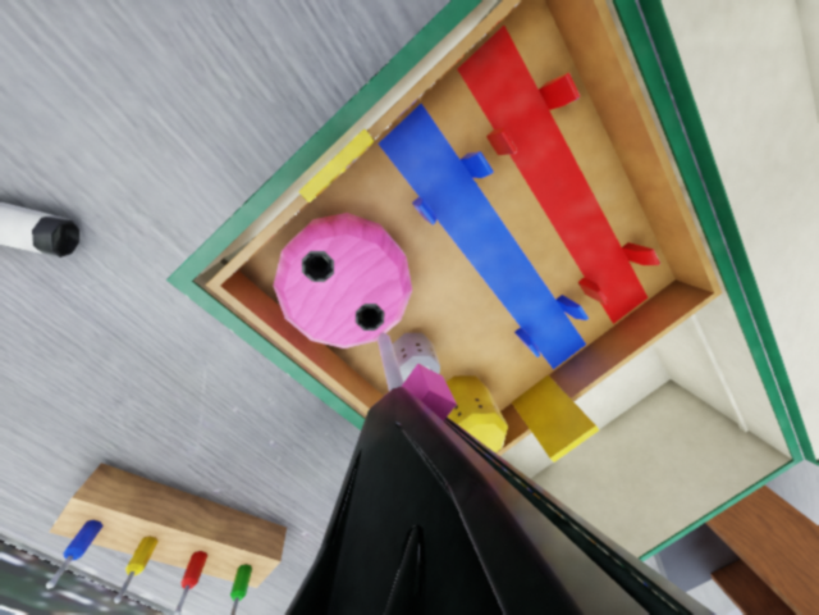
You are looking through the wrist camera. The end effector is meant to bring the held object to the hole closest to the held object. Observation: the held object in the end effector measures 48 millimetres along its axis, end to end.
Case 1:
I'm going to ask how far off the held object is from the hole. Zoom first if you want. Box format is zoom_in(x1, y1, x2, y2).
zoom_in(300, 280, 430, 410)
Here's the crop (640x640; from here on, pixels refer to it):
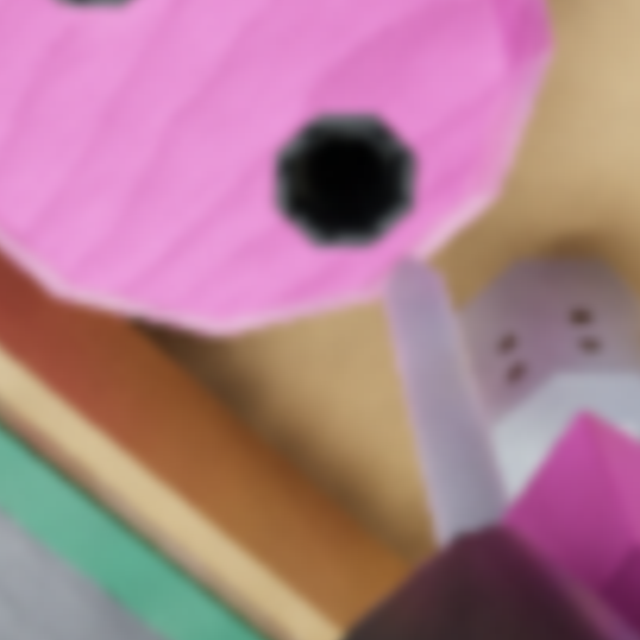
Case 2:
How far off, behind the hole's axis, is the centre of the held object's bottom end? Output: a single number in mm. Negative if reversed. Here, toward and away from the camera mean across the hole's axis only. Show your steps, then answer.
Leading end at (407,265), hole at (346,181)
Gap along the axis ≈ 8.3 mm
Pushed straight in, it lands at (397,212)
Its miss has a component of 38.8 px away from the viewer
Scale that way ≈ 13.12 px/mm
Offset = 38.8 / 13.12 = 3.0 mm
Final answer: 3.0
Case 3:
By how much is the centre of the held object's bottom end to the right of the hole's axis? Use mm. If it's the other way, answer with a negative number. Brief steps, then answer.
Leading end at (407,265), hole at (346,181)
Gap along the axis ≈ 8.3 mm
Pushed straight in, it lands at (397,212)
Its miss has a component of 46.5 px to the right
Scale that way ≈ 14.37 px/mm
Offset = 46.5 / 14.37 = 3.2 mm
Final answer: 3.2
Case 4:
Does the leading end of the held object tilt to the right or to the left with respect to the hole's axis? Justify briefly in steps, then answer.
Leading end at (407,265)
30 mm back along its center line: (476,526)
If it were straight, that would be at (458,540)
The difference has a component of 19.3 px to the right
At about 20.36 px/mm, that's 19.3 / 20.36 = 0.9 mm
Its rear end leans asin(0.9 / 30) = 2° that way, so its leading end points to the left
Final answer: left
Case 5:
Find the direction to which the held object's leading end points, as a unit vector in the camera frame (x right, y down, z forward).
[-0.19, -0.35, 0.92]
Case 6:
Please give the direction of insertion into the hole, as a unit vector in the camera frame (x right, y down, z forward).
[-0.16, -0.38, 0.91]
